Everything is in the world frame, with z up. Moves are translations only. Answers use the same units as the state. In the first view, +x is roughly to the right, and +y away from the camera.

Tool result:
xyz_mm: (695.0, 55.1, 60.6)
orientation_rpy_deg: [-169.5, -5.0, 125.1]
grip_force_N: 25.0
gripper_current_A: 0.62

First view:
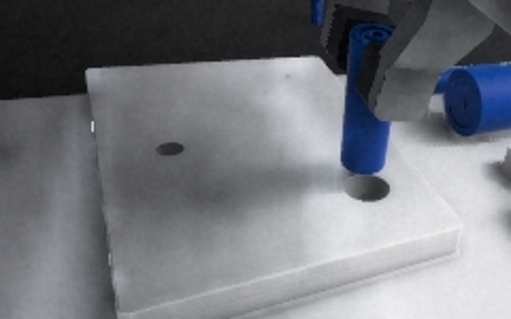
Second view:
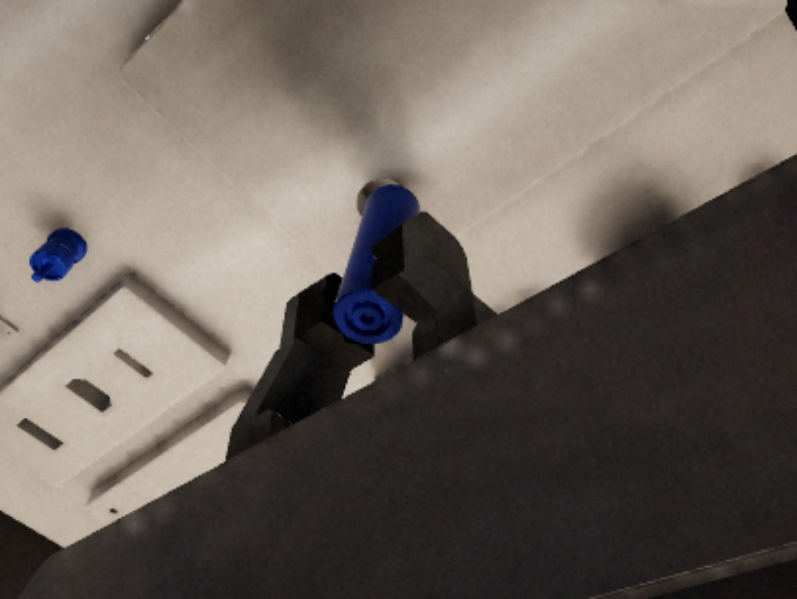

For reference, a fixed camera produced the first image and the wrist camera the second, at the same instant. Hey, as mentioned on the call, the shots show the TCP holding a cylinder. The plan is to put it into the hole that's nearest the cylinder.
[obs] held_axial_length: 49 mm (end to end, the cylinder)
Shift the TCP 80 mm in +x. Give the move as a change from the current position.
(80.0, 0.0, 0.0)

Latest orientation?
[-169.5, -5.0, 125.1]
